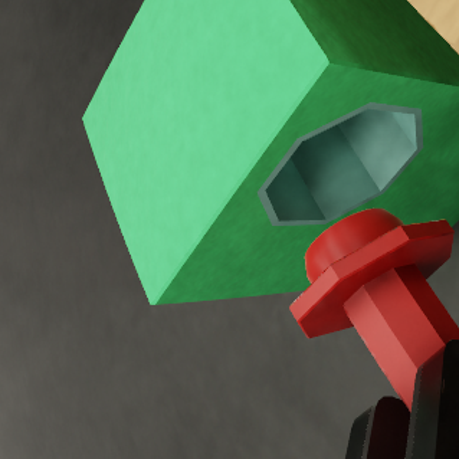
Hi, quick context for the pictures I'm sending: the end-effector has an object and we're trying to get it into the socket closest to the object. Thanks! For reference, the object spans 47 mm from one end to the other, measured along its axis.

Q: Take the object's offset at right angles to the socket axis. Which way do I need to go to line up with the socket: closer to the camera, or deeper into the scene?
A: Deeper into the scene.

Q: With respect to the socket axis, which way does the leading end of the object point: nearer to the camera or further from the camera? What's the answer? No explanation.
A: nearer

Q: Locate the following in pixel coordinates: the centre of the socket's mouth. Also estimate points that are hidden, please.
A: [345, 169]

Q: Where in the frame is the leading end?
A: [346, 236]

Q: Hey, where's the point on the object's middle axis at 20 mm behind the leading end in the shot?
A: [411, 337]

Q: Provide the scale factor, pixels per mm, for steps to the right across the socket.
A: 5.5

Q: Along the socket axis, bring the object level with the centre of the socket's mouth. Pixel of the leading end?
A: [307, 171]
